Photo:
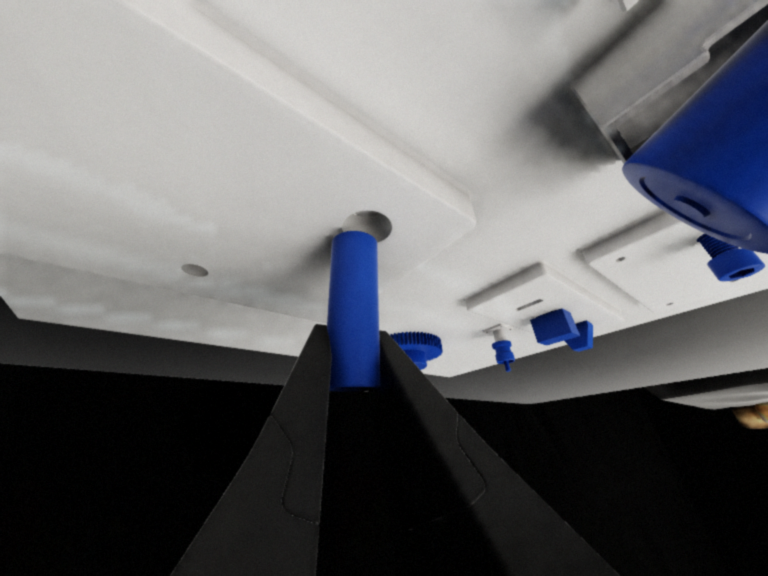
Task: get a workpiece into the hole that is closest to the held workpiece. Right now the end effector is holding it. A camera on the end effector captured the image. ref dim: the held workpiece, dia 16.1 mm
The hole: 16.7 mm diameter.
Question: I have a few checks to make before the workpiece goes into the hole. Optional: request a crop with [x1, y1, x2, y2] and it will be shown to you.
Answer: [210, 180, 480, 450]
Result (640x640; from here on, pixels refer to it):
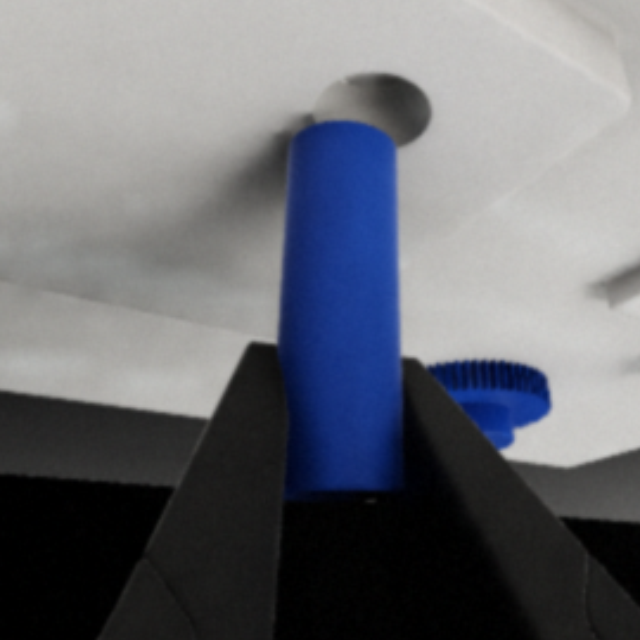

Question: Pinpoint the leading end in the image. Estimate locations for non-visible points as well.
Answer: (343, 150)

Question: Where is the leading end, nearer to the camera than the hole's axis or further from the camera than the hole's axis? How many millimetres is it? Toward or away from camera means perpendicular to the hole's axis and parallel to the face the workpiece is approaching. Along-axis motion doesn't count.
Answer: 5.5 mm further

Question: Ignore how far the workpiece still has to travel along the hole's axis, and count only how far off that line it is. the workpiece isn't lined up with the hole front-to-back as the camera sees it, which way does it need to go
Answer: forward, toward the camera

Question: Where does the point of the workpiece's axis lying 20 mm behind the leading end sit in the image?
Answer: (341, 272)

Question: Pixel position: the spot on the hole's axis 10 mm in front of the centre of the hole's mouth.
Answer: (374, 171)

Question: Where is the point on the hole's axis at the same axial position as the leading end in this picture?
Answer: (372, 125)

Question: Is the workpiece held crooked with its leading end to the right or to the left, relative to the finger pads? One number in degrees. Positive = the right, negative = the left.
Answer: -1

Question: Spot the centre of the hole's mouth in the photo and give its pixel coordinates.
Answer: (372, 116)

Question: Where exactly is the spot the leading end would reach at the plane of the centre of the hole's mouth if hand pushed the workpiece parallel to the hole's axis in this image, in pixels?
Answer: (343, 140)

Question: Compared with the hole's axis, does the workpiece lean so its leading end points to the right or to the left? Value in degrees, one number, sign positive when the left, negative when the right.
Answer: -1

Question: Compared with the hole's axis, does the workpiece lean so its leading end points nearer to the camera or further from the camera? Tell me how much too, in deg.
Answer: 5 degrees nearer

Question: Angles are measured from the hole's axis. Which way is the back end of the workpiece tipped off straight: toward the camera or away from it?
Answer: The back end is tipped away from the camera.
